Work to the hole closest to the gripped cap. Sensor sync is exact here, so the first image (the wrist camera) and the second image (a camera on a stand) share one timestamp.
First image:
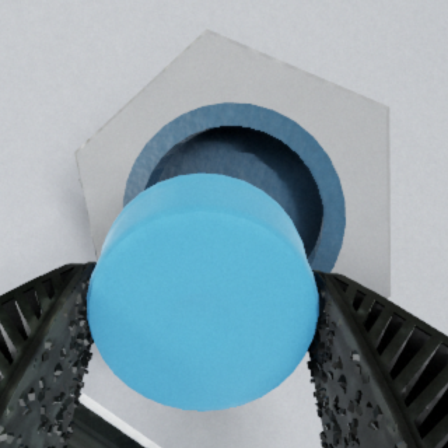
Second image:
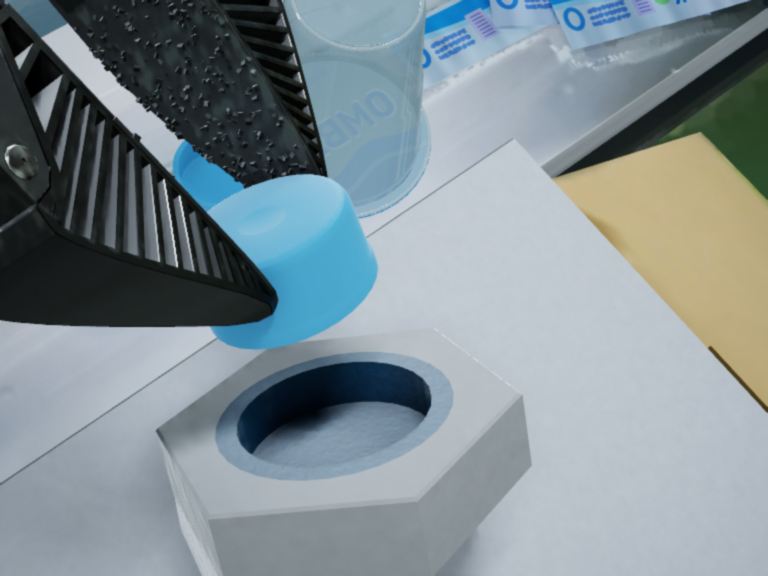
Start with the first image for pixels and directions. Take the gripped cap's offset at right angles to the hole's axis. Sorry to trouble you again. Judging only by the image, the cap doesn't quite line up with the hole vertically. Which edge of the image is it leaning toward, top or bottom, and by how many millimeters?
Bottom, 3.1 mm

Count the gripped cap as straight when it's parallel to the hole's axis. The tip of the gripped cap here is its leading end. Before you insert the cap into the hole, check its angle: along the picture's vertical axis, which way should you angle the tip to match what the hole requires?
Down

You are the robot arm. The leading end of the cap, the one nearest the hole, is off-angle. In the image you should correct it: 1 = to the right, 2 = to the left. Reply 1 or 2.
1

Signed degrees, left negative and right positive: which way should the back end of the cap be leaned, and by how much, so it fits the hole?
-11.5°
